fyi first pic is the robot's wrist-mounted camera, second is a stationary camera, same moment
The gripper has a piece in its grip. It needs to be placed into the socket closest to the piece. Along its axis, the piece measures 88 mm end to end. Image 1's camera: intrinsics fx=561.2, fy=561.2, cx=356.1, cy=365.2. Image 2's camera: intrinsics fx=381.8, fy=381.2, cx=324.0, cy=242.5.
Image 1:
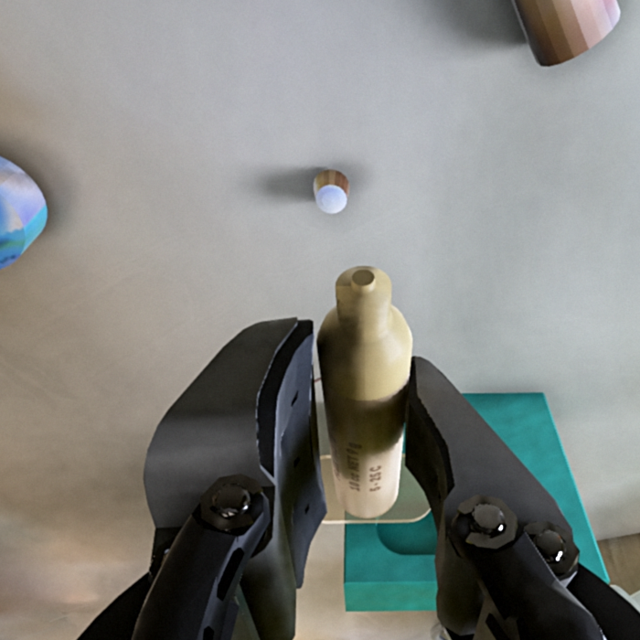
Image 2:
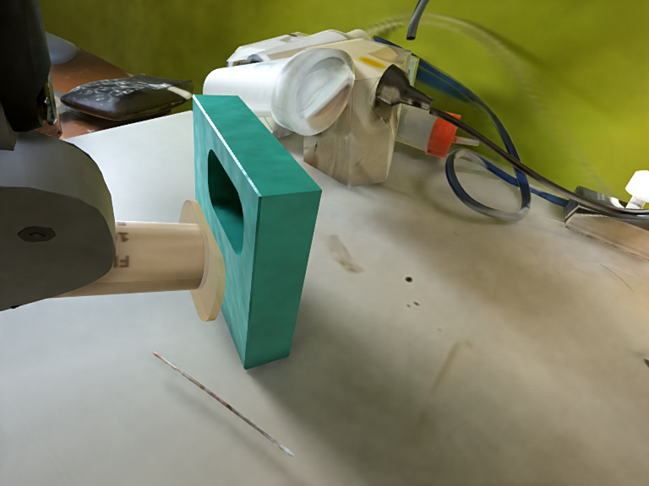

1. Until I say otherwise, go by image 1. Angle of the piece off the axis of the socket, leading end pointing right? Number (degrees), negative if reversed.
-1

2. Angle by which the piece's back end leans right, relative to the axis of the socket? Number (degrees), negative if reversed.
1

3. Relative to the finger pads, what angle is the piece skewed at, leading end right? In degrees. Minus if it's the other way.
0

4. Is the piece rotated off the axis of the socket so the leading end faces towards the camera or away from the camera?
away

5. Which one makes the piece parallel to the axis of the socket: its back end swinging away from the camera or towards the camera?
away

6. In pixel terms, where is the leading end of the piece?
(366, 489)

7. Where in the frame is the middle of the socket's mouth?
(444, 519)

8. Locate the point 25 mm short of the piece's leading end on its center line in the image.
(365, 450)

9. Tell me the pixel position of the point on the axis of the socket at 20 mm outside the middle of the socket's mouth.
(450, 480)

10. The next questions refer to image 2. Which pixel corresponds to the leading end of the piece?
(202, 256)

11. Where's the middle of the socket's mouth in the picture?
(223, 200)

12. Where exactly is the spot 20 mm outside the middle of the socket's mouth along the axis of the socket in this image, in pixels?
(159, 207)

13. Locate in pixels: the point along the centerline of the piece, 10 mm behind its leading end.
(164, 257)

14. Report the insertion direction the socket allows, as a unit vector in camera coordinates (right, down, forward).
[0.87, -0.15, 0.46]

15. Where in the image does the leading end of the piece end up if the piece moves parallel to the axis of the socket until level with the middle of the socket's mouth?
(245, 249)

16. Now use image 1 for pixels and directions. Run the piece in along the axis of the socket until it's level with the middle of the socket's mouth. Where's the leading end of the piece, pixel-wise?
(367, 513)
